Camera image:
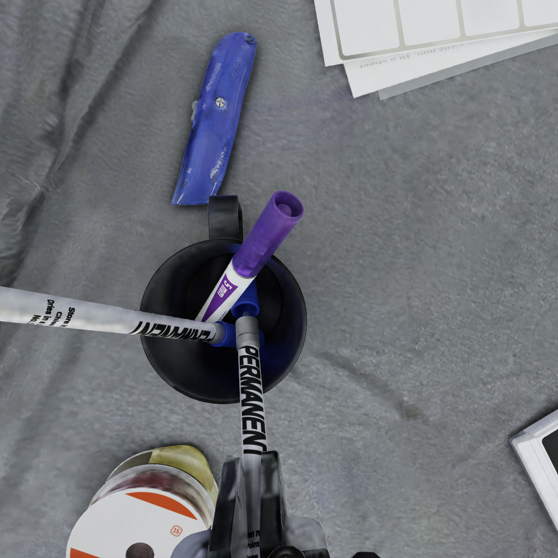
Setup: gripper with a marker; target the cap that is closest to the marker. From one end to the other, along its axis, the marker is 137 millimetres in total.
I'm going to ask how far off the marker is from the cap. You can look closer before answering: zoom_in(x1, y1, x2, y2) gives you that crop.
zoom_in(200, 290, 310, 400)
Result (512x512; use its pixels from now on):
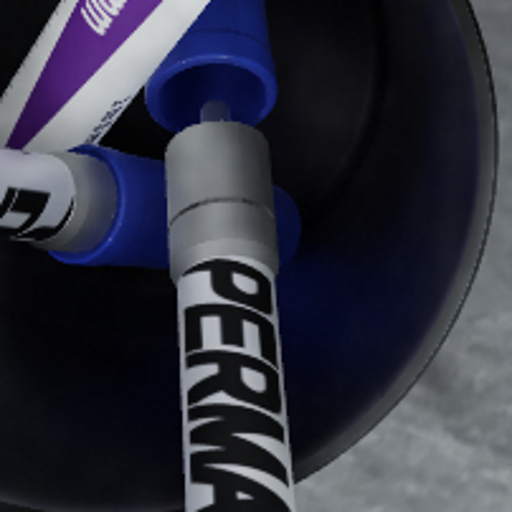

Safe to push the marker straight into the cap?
Yes. It's lined up and straight, so slide it straight in.

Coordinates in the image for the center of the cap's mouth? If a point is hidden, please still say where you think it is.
[212, 98]

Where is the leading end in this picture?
[214, 102]

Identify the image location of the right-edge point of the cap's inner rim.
[267, 93]

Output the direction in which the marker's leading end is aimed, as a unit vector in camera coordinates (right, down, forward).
[-0.12, -0.72, 0.69]

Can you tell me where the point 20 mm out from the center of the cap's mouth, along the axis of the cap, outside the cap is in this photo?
[222, 228]

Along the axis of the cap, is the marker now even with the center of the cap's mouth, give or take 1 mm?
Yes

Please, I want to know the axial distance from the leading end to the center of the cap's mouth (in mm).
1 mm

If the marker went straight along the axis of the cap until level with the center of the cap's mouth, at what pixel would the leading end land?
[214, 99]
